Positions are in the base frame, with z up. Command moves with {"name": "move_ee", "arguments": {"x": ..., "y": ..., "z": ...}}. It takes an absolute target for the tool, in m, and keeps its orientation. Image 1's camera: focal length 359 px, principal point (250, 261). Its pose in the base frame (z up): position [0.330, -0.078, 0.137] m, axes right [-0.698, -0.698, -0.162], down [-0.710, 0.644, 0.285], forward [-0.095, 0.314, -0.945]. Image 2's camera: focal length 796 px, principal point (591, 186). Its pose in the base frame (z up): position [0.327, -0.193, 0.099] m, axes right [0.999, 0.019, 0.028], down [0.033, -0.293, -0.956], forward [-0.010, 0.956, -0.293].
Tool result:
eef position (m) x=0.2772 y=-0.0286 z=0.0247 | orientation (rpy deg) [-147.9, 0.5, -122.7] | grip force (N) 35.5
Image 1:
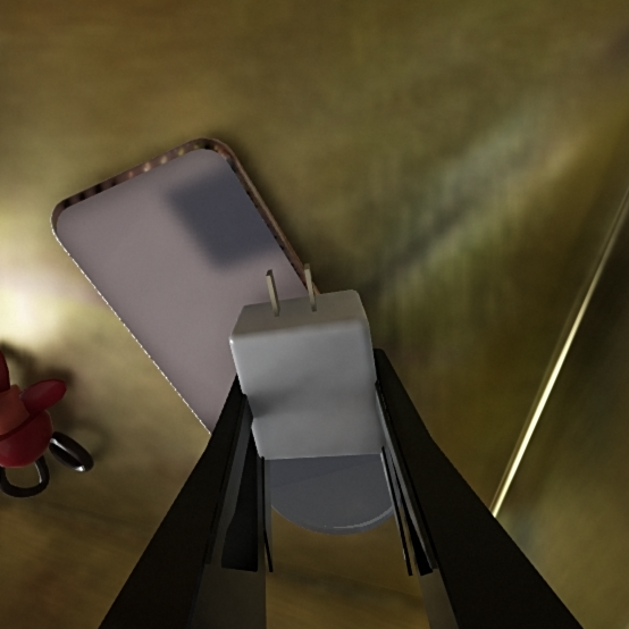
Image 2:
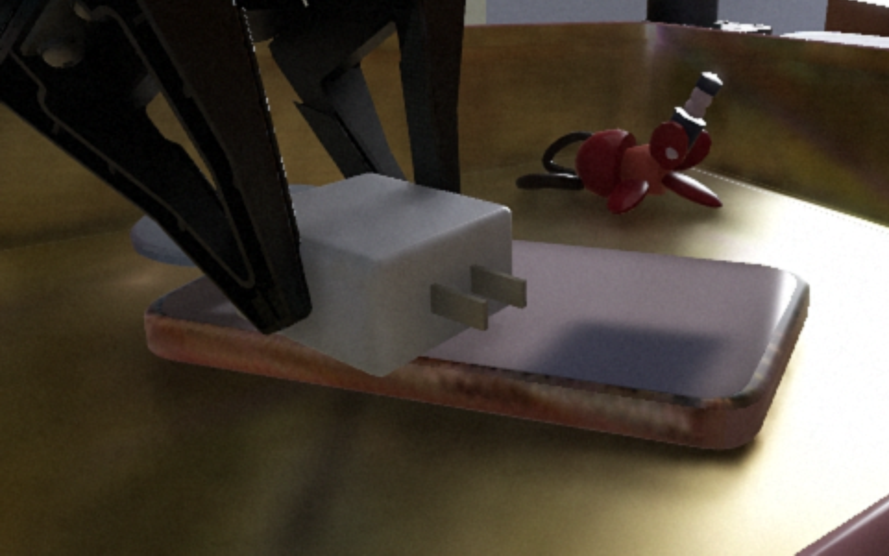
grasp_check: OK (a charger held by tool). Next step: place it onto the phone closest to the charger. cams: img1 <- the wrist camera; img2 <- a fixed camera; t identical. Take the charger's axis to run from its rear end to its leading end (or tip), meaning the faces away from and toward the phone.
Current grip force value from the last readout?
35.5 N

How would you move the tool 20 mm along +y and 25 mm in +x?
{"name": "move_ee", "arguments": {"x": 0.3022, "y": -0.0086, "z": 0.0247}}

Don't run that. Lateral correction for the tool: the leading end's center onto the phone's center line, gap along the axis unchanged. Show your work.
Now at x=0.2772 y=-0.0286 z=0.0247
Move by x=0.0252 y=0.0198 z=0.0000
x: 0.2772 + 0.0252 = 0.3024
y: -0.0286 + 0.0198 = -0.0088
z: 0.0247 + 0.0000 = 0.0247
Final answer: {"name": "move_ee", "arguments": {"x": 0.3024, "y": -0.0088, "z": 0.0247}}
